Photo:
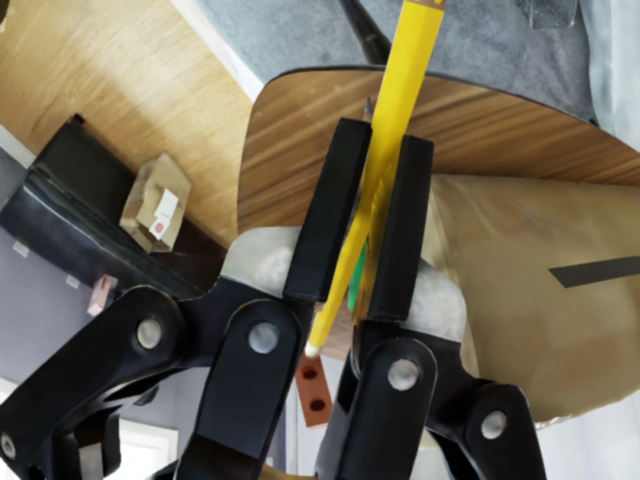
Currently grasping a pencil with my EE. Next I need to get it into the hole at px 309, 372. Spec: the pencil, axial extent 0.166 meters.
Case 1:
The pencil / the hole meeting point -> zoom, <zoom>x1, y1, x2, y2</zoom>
<zoom>280, 310, 380, 410</zoom>
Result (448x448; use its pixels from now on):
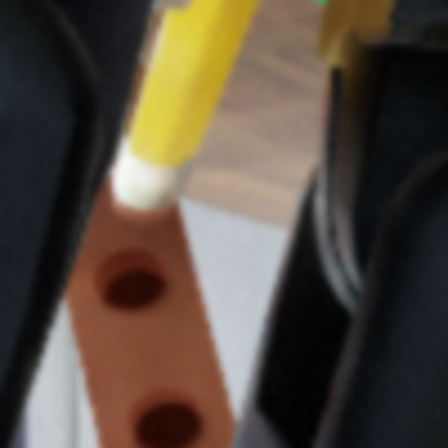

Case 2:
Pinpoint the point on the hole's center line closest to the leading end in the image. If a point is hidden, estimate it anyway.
(122, 258)

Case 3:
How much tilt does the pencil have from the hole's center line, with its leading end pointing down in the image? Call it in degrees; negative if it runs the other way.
5

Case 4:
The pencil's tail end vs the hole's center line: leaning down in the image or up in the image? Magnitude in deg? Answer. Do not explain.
Up, 5°

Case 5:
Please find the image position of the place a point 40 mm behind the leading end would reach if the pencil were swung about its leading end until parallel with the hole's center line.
(109, 75)

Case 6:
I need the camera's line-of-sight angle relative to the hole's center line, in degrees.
13°

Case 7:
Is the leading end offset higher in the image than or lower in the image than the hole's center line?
Higher

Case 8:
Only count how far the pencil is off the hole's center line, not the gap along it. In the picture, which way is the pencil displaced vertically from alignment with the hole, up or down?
Up

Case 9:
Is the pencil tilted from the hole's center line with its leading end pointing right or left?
Left

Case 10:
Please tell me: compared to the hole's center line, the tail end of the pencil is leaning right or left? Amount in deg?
Right, 11°

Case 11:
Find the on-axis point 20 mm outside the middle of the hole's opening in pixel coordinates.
(115, 239)

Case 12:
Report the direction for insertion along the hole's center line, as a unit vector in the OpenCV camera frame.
[0.05, 0.58, 0.81]

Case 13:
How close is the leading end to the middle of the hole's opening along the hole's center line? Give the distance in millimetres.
Can't tell exactly from nearly end-on: probably 0 to 16 mm. A look from the side would help.

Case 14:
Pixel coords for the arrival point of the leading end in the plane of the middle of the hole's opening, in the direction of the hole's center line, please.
(148, 225)

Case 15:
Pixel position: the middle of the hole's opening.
(130, 280)
